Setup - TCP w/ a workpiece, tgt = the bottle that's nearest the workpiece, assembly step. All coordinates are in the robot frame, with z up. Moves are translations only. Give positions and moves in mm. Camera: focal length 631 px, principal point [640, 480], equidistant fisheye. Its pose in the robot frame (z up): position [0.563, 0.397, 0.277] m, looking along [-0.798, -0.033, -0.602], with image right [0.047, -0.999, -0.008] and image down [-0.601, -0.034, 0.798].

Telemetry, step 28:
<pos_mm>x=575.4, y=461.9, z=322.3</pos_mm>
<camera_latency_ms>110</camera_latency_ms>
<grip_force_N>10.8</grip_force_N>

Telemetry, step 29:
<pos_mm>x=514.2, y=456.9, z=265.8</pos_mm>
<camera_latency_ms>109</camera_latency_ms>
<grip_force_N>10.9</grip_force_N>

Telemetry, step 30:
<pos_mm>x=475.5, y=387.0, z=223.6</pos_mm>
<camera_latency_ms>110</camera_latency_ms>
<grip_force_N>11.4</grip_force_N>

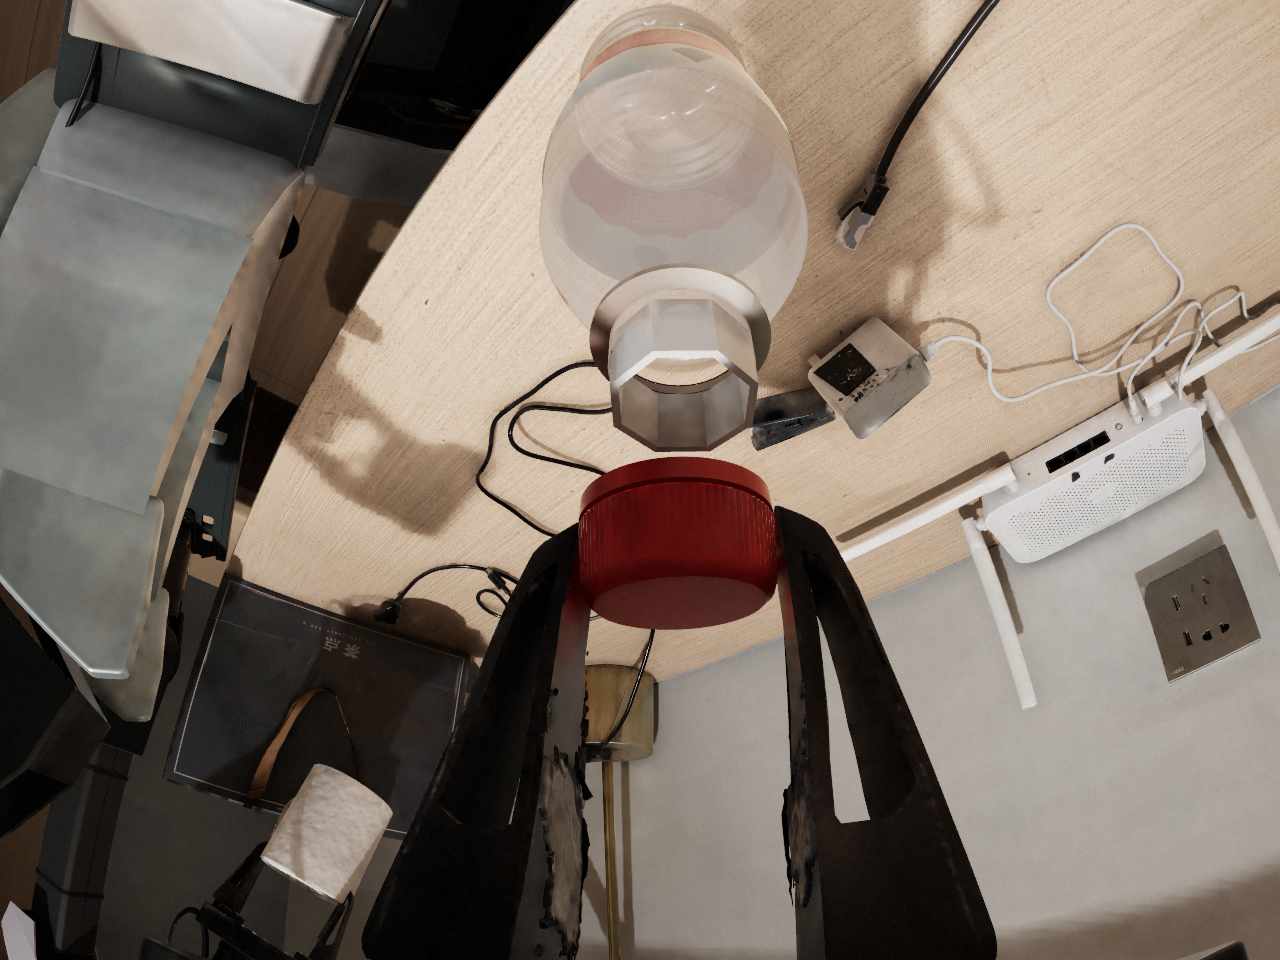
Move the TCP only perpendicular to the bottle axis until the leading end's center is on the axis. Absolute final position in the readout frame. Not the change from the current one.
x=484.2, y=386.0, z=223.6

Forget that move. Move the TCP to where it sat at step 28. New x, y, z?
x=575.4, y=461.9, z=322.3

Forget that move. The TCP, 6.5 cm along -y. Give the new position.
x=475.5, y=322.0, z=223.6
